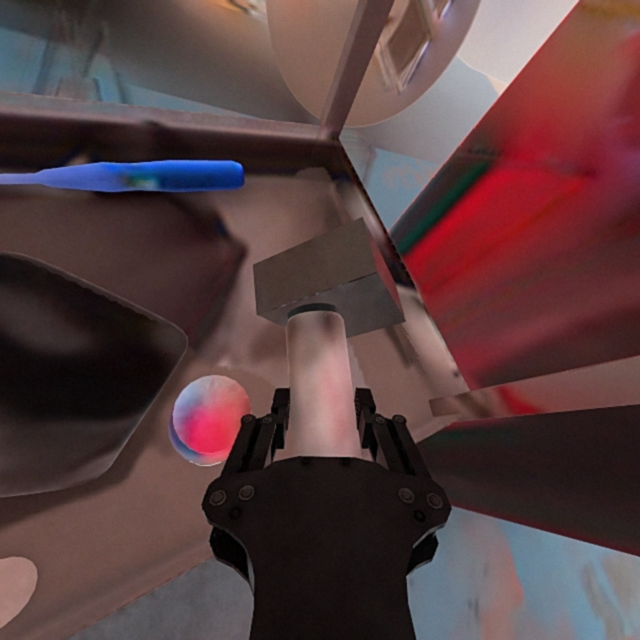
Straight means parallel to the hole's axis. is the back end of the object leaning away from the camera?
yes
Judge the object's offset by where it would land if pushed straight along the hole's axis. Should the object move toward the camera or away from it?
away
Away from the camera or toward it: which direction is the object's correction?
Away from the camera.
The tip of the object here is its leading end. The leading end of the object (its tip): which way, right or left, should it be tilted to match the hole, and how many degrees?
Left, 3.2°
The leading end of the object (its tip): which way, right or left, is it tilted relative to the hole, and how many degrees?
Right, 3.2°
